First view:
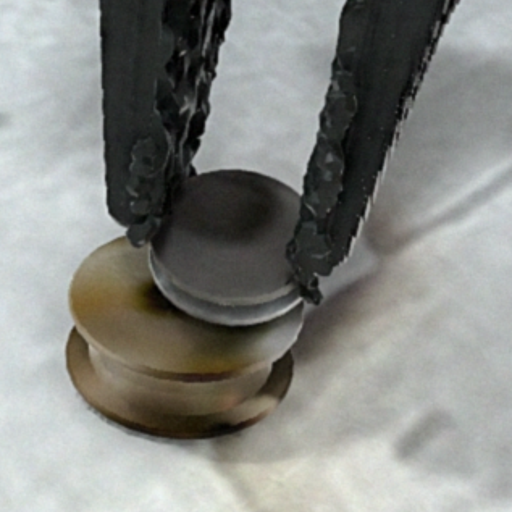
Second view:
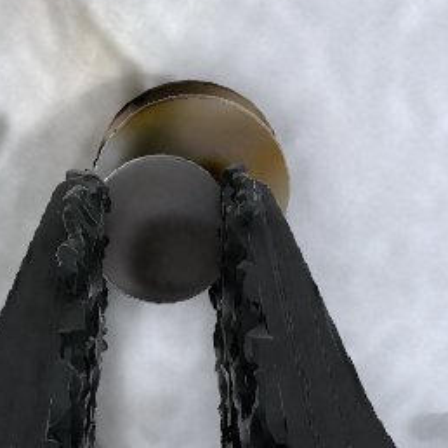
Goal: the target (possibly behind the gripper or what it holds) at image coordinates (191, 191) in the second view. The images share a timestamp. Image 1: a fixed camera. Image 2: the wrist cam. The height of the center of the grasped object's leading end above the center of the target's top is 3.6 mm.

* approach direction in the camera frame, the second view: [0.08, -0.32, 0.94]
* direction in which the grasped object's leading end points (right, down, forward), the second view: [0.08, -0.08, 0.99]
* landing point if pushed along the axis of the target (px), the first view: (229,285)

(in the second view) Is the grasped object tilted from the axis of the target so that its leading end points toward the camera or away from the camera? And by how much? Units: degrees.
away, 14 degrees

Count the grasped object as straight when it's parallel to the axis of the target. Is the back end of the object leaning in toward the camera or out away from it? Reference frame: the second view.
toward
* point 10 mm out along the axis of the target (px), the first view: (196,215)
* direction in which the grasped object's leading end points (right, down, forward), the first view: [-0.08, 0.65, 0.76]
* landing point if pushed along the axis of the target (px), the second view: (159,215)

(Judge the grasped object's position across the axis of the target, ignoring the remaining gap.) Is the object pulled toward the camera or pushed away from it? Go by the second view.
pushed

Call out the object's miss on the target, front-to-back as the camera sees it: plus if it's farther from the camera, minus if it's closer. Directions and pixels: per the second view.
+2.7 mm

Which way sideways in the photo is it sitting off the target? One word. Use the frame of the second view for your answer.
left

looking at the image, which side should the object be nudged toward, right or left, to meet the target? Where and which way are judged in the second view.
right
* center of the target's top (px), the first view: (187,296)
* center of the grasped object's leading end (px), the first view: (233,258)
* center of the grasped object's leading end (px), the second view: (159,226)
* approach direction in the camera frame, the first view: [-0.13, 0.81, 0.58]
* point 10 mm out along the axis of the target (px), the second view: (195,223)

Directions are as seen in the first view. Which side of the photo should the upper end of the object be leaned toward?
The right.

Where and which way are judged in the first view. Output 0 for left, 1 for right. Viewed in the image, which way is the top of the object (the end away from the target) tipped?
0
